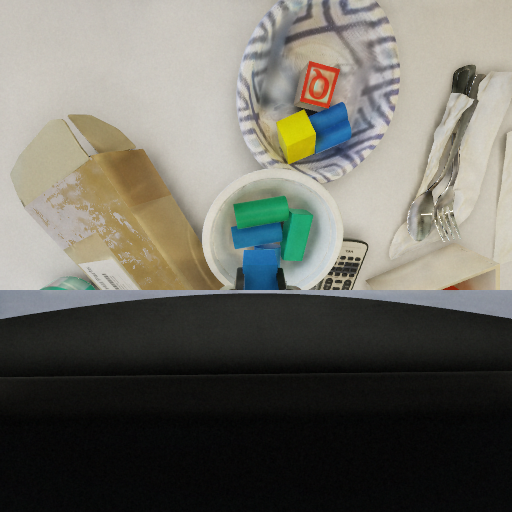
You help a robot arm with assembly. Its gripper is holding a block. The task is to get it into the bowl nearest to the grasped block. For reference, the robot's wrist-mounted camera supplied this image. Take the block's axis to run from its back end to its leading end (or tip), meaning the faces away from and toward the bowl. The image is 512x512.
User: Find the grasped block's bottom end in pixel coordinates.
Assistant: (258, 275)
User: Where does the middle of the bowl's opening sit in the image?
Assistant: (272, 244)
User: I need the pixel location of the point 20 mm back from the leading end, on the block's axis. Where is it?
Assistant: (259, 287)
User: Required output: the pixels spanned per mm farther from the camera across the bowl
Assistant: 0.8
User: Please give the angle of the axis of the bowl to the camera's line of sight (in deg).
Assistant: 25°
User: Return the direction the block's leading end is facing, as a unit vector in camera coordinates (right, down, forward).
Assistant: [-0.02, -0.46, 0.89]
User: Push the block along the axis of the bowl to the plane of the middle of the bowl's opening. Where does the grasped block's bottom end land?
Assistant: (257, 261)
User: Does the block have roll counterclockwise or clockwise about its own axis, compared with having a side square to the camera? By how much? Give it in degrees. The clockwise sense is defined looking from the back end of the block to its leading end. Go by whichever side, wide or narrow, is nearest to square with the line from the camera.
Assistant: Clockwise, 3°
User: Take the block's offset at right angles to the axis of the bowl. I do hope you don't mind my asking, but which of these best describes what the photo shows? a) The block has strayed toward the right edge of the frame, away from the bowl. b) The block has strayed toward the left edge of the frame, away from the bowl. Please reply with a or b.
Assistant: b
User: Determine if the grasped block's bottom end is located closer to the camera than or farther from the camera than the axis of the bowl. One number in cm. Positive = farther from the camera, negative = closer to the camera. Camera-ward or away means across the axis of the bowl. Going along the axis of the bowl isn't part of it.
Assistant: 1.9
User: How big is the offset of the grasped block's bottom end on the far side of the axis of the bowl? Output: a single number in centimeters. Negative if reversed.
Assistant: 1.9
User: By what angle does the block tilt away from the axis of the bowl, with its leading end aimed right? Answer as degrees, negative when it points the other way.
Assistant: 1
